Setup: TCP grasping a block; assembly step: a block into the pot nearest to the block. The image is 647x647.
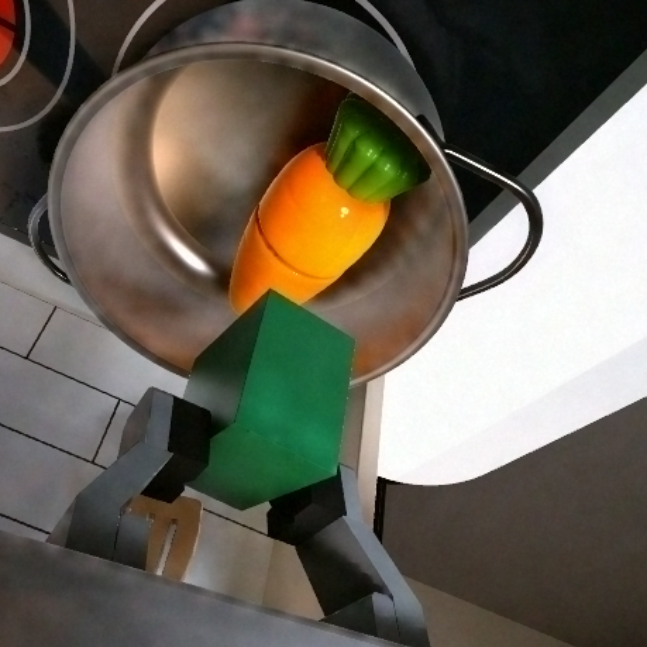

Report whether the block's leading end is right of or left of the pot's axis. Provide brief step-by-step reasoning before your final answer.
Leading end at (269, 349), pot at (241, 271)
Gap along the axis ≈ 27.6 mm
Pushed straight in, it lands at (286, 280)
Its miss has a component of 45.6 px right
Scale that way ≈ 3.4 px/mm
Offset = 45.6 / 3.4 = 13.4 mm
Final answer: Right
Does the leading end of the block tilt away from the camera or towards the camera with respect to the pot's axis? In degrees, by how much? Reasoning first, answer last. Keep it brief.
Leading end at (269, 349)
30 mm back along its center line: (245, 447)
If it were straight, that would be at (245, 443)
The difference has a component of 4.6 px away from the camera
At about 2.21 px/mm, that's 4.6 / 2.21 = 2.1 mm
Its rear end leans asin(2.1 / 30) = 4° that way, so its leading end points towards the camera
Final answer: Towards, 4°
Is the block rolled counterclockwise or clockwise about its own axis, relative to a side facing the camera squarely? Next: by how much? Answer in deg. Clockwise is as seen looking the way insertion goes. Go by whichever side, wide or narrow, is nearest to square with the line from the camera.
Clockwise, 26°
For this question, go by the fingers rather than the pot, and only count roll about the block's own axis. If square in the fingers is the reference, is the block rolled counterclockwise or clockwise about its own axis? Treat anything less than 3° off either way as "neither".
neither
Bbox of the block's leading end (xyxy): [194, 287, 356, 397]
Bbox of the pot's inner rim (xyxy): [56, 59, 455, 393]
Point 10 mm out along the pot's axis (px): (234, 294)
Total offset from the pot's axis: 13.5 mm
